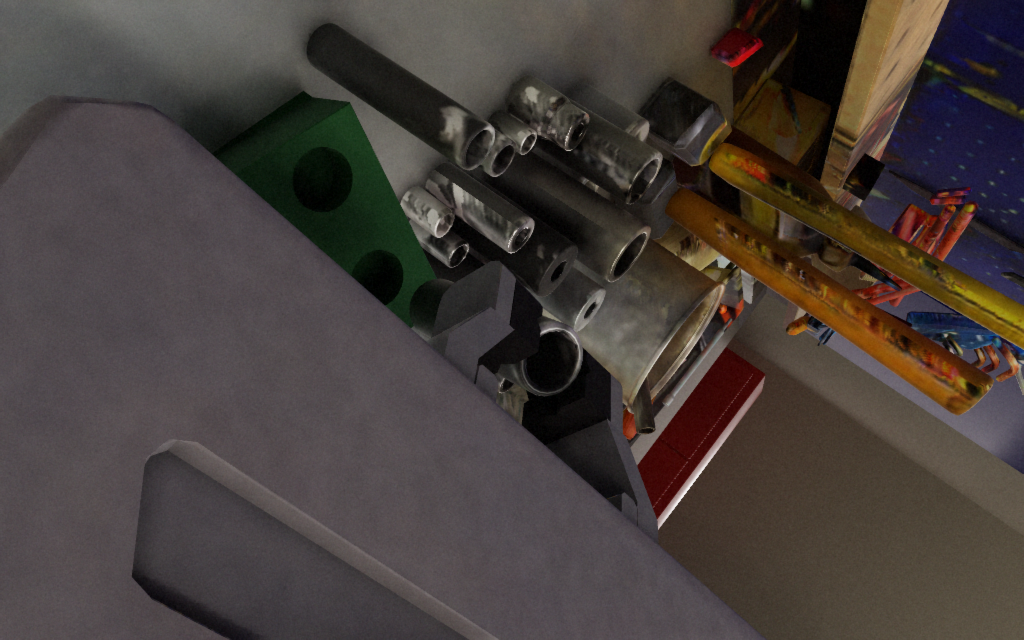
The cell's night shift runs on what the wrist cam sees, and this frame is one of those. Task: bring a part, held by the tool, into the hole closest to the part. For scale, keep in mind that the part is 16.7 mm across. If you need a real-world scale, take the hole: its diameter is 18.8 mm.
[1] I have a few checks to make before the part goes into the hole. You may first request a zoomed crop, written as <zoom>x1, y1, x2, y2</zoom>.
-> <zoom>300, 190, 490, 380</zoom>
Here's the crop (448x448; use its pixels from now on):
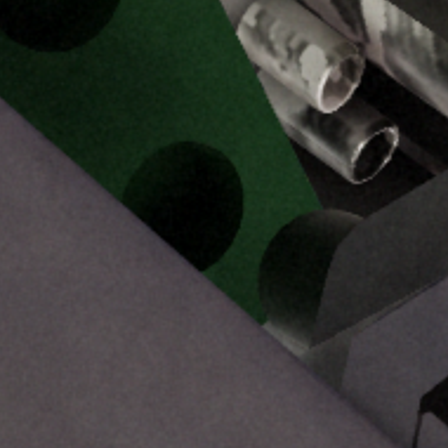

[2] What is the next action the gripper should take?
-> Tilt the part's tail end 11 degrees away from the camera, pivoting on its leading end. Then guide it straight in.
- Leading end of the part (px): [319, 276]
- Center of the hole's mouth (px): [182, 210]
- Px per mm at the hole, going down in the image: 7.5
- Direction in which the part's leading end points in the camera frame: [-0.49, -0.20, 0.85]
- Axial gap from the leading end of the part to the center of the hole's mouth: 33 mm
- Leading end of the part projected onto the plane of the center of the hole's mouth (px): [180, 214]
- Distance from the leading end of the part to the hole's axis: 1 mm
